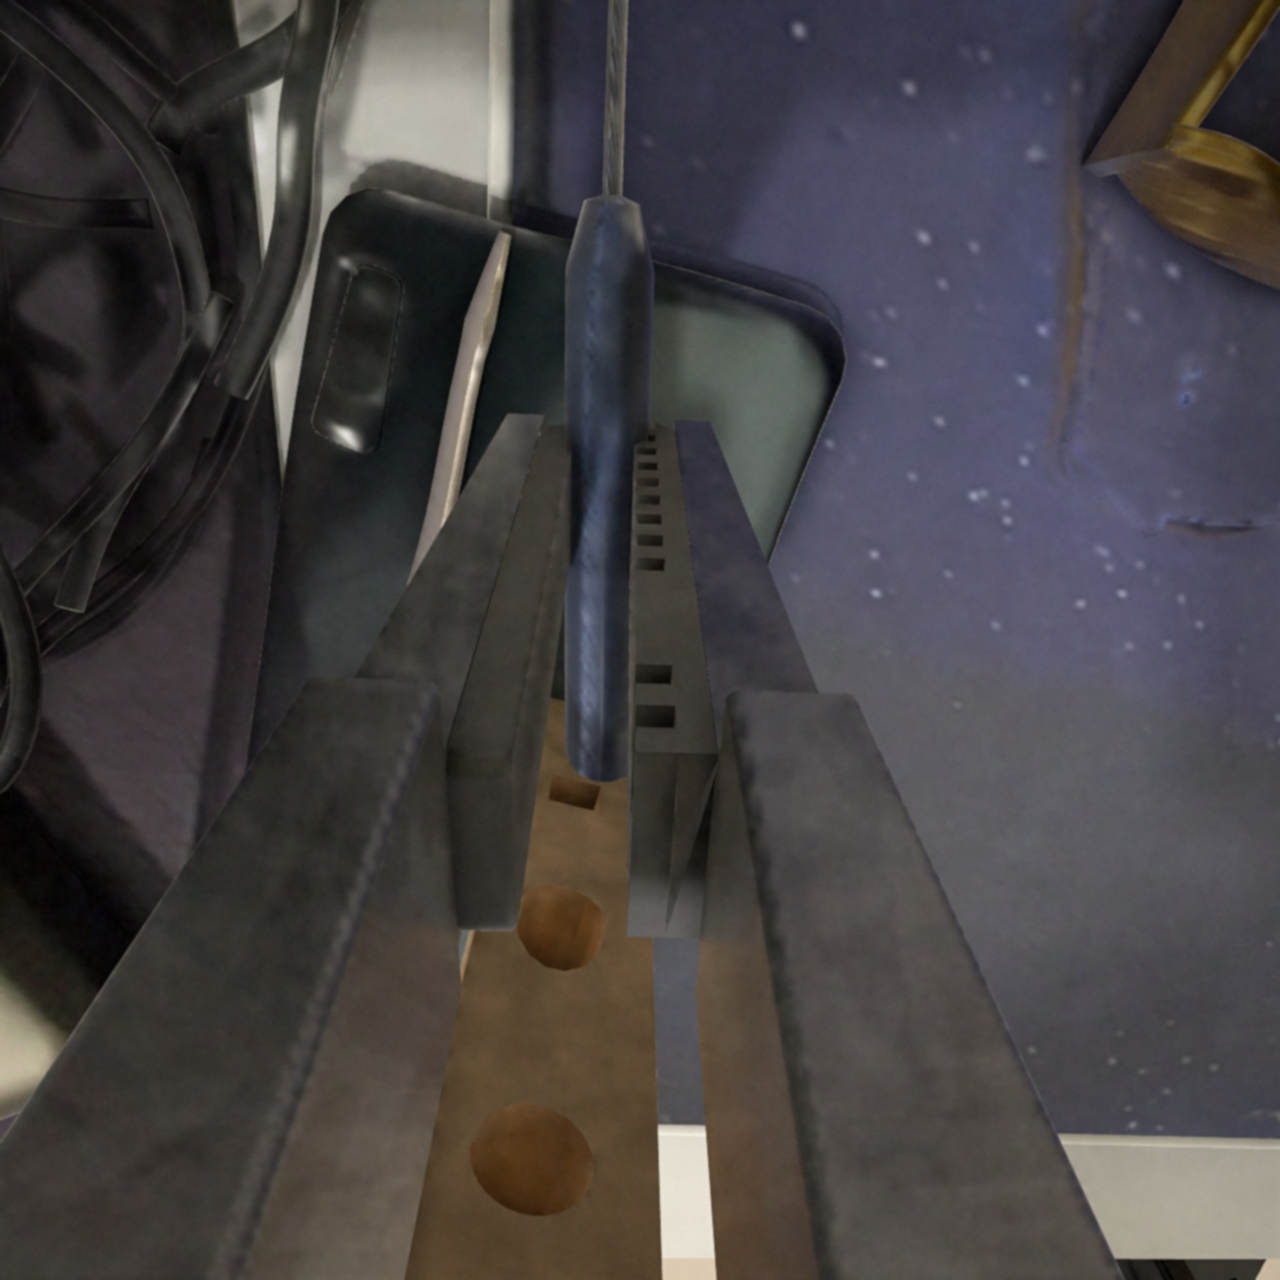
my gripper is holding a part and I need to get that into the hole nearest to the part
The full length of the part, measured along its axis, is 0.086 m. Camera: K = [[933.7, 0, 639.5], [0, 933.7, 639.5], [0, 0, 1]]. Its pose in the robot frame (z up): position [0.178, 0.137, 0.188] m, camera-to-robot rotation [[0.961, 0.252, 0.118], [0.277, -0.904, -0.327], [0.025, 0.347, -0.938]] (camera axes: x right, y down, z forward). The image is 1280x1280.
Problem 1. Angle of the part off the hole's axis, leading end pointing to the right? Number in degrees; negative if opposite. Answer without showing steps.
+14

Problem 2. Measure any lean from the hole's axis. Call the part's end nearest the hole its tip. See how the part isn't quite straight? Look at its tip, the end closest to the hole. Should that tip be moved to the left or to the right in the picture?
Left

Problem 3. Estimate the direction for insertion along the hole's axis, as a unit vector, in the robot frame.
[0.00, -1.00, 0.00]

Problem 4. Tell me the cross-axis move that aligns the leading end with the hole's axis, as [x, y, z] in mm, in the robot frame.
[-0.1, 0.0, 7.0]

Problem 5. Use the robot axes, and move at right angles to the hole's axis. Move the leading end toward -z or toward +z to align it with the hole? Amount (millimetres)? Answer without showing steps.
7.0 mm +z

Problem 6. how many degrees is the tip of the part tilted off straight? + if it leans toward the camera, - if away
-4°

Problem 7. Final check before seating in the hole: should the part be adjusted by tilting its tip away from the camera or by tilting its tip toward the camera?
It should be adjusted by tilting its tip 4° toward the camera.

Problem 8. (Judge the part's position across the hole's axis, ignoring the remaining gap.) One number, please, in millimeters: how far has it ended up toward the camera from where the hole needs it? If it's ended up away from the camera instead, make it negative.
-7.0 mm

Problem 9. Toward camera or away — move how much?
7.0 mm toward the camera.

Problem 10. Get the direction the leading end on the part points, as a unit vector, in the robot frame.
[0.25, -0.97, -0.03]

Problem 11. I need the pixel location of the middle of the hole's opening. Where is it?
(559, 925)

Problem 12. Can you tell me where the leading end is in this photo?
(604, 757)

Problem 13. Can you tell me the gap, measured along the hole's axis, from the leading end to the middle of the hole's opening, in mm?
17.0

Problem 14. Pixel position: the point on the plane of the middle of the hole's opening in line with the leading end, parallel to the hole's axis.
(564, 886)

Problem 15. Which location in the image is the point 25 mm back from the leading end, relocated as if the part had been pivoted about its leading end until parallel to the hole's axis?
(670, 539)
